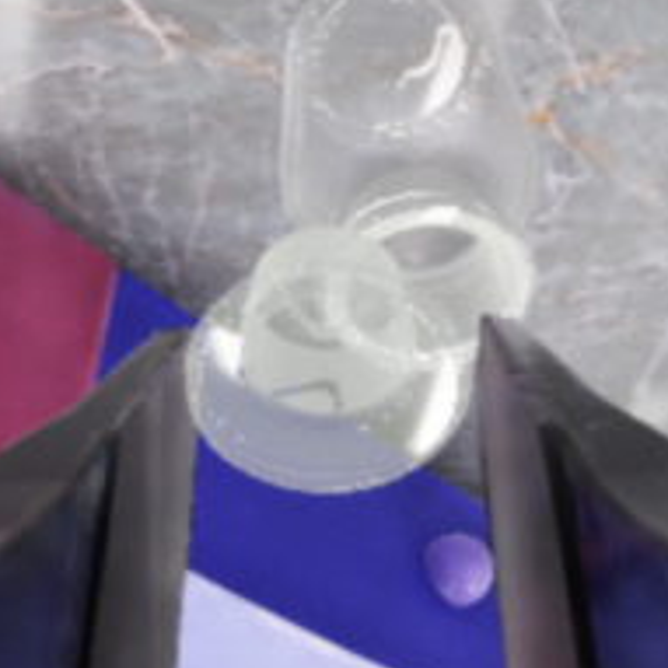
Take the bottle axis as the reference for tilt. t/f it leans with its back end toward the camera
true

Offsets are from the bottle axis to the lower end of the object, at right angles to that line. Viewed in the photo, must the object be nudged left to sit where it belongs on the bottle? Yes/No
No

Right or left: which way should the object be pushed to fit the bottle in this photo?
It should be pushed to the right.

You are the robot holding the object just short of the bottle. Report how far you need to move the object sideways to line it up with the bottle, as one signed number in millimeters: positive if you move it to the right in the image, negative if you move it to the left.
+15.1 mm

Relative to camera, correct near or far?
Far

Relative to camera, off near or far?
Near
